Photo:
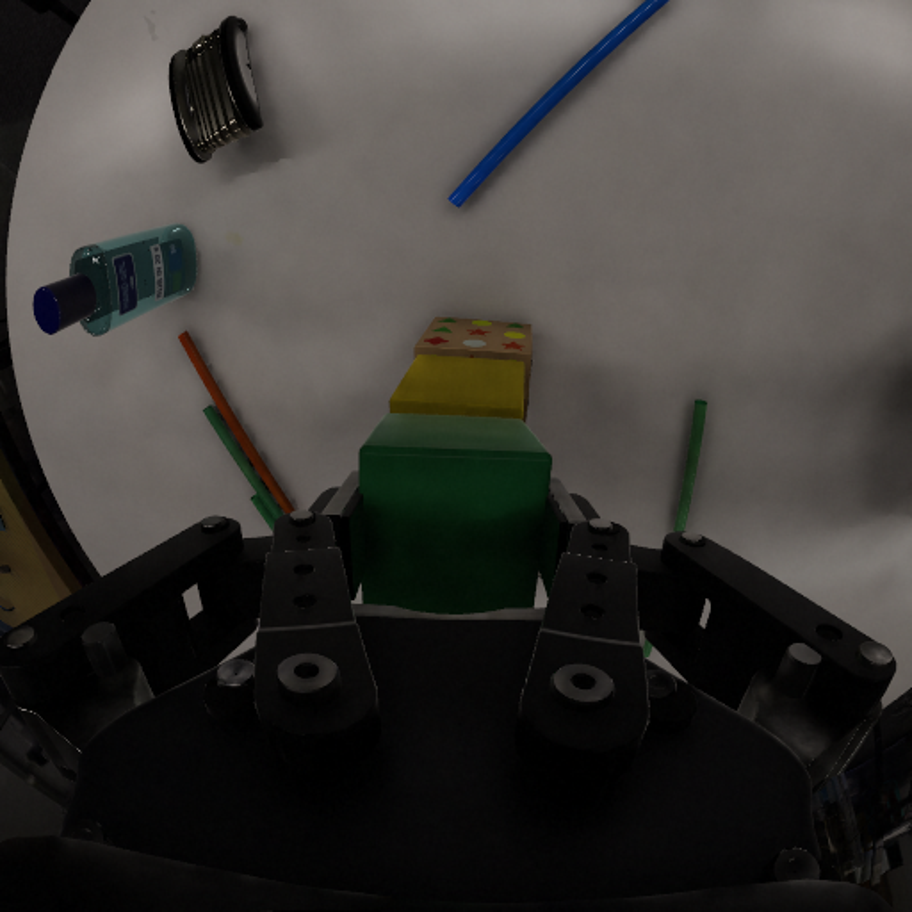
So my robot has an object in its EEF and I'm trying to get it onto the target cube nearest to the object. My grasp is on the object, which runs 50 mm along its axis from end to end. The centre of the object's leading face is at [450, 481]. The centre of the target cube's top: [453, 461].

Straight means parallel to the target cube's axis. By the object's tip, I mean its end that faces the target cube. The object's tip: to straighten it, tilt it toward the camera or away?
Toward, by 18°.

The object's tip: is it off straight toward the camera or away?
Away, by 18°.

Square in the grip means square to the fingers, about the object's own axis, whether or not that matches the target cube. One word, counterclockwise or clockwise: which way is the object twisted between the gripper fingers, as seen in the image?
clockwise

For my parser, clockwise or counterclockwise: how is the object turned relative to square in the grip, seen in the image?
clockwise

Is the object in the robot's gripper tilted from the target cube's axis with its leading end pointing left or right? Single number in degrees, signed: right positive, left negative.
-5

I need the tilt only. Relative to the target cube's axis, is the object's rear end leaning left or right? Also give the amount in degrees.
5 degrees right

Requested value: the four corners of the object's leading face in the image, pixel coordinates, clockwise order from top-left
[384, 411], [523, 418], [511, 544], [383, 539]

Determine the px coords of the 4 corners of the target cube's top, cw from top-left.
[387, 398], [524, 408], [512, 518], [394, 506]

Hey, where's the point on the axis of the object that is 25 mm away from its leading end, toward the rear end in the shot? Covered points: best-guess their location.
[451, 506]

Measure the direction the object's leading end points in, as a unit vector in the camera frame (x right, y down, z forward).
[-0.02, -0.26, 0.97]

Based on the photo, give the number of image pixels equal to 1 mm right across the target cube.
2.6

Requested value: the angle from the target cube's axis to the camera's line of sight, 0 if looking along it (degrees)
33

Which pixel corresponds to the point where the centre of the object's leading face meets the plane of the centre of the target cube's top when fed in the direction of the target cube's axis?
[455, 462]
